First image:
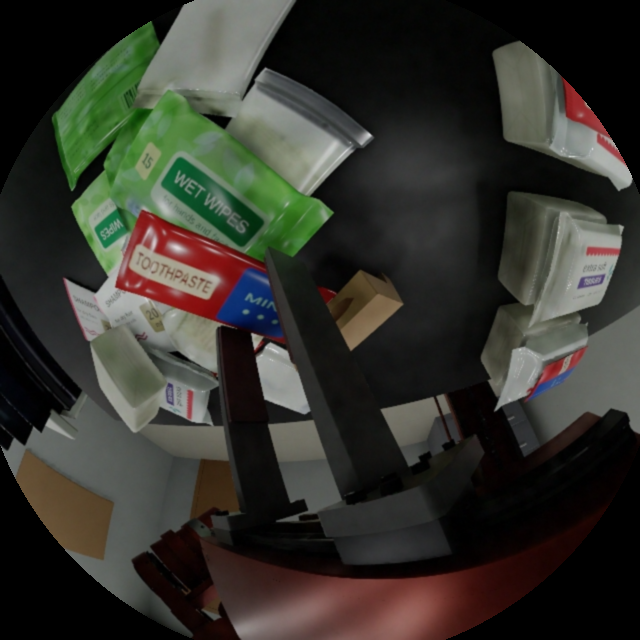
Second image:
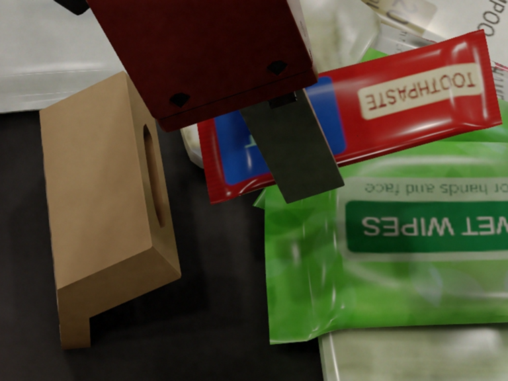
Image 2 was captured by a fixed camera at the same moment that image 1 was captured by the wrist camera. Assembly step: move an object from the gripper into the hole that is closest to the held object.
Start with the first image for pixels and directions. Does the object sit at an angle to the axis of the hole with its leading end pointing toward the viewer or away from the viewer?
toward
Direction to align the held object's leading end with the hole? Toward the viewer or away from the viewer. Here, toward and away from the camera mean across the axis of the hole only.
away
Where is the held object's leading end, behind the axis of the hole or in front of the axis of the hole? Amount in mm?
in front, 5.6 mm
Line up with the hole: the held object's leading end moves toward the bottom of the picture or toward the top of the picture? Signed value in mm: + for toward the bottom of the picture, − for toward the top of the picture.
-0.2
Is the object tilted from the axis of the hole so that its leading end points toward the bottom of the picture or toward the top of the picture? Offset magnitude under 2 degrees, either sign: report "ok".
down
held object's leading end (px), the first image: (310, 321)
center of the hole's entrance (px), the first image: (326, 323)
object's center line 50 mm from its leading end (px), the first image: (228, 292)
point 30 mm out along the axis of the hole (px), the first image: (291, 318)
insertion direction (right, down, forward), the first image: [0.68, 0.10, 0.73]
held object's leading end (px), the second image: (201, 153)
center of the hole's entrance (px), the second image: (153, 175)
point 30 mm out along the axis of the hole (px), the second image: (228, 140)
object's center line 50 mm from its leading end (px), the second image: (340, 114)
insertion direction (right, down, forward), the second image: [-0.89, 0.40, 0.24]
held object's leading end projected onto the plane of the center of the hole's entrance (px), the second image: (149, 177)
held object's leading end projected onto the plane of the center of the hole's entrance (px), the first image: (333, 324)
